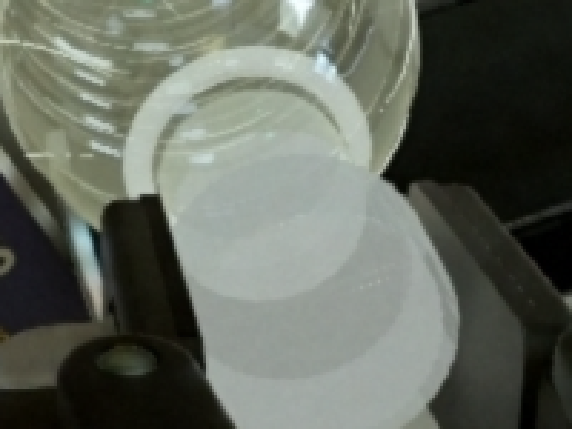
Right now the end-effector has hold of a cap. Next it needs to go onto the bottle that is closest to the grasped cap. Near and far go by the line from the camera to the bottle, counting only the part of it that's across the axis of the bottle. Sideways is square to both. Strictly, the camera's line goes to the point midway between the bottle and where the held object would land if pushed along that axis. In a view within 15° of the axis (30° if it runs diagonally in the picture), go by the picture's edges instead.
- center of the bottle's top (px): (268, 218)
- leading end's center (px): (292, 276)
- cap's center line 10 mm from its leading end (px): (310, 324)
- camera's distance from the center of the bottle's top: 18.8 cm
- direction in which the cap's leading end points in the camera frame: [-0.02, -0.38, 0.93]
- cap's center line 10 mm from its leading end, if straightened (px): (312, 330)
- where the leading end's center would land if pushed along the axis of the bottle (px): (256, 183)

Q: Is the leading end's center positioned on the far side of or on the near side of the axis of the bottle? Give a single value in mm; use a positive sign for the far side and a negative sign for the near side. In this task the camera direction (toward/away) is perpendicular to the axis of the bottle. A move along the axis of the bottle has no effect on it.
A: -5.1

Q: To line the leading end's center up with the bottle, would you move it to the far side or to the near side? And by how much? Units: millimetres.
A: 5.1 mm to the far side

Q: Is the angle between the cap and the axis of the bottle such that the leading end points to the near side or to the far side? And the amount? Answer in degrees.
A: 3.8 degrees to the far side
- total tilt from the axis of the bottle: 3.8 degrees
